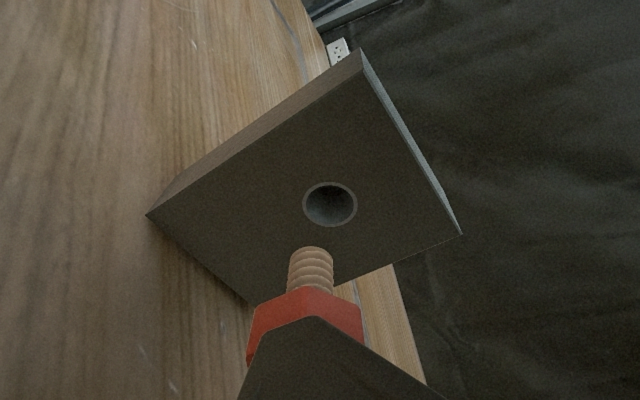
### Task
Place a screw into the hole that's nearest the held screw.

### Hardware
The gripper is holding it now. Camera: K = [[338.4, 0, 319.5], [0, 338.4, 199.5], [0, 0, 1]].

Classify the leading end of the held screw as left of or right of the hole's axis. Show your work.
Leading end at (311, 260), hole at (329, 205)
Gap along the axis ≈ 33.2 mm
Pushed straight in, it lands at (318, 194)
Its miss has a component of 12.0 px left
Scale that way ≈ 2.72 px/mm
Offset = 12.0 / 2.72 = 4.4 mm
Answer: Left

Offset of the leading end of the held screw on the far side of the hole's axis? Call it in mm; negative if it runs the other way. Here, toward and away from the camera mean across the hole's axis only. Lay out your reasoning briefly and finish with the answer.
Leading end at (311, 260), hole at (329, 205)
Gap along the axis ≈ 33.2 mm
Pushed straight in, it lands at (318, 194)
Its miss has a component of 9.5 px closer to the camera
Scale that way ≈ 2.23 px/mm
Offset = 9.5 / 2.23 = 4.3 mm
Answer: -4.3

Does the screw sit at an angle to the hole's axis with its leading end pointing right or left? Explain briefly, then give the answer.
Leading end at (311, 260)
10 mm back along its center line: (310, 287)
If it were straight, that would be at (308, 288)
The difference has a component of 1.8 px right
At about 3.86 px/mm, that's 1.8 / 3.86 = 0.5 mm
Its tail end leans asin(0.5 / 10) = 3° that way, so its leading end points left
Answer: Left

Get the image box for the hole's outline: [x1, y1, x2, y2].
[306, 185, 353, 224]

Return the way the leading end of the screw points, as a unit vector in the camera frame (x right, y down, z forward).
[0.01, -0.53, 0.85]

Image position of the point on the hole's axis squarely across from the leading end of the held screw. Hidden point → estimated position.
(325, 272)

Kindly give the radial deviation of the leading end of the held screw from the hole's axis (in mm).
6.1 mm
